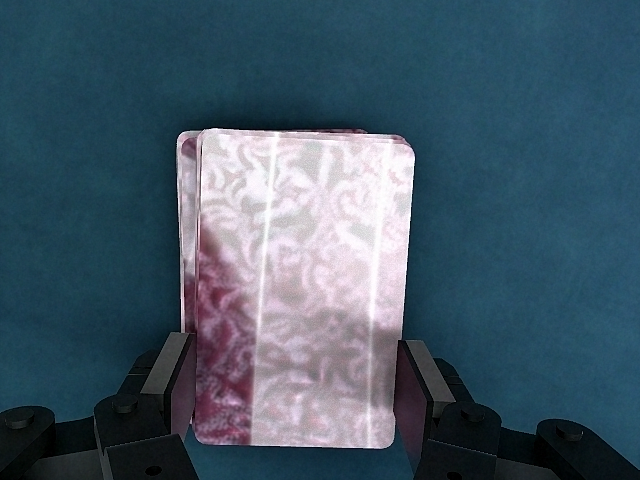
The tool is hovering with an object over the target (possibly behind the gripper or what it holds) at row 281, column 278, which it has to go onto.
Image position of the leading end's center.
(298, 288)
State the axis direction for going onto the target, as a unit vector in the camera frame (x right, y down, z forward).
[-0.17, -0.14, 0.97]
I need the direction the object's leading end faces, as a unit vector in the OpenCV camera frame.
[-0.05, -0.14, 0.99]
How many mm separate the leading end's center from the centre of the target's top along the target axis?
Unclear from nearly end-on: roughly 6 to 25 mm. A side view would settle it.
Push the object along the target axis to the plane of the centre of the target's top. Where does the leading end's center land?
(292, 279)
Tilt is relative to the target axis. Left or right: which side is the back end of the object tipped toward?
Left
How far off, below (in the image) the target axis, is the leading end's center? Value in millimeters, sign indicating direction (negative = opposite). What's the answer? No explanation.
-0.5
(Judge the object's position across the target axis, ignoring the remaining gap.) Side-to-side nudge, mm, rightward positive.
-4.3 mm
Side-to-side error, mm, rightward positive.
4.3 mm
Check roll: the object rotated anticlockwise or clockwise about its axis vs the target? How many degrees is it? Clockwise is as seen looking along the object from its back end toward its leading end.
clockwise, 1.0°
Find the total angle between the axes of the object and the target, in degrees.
6.9°
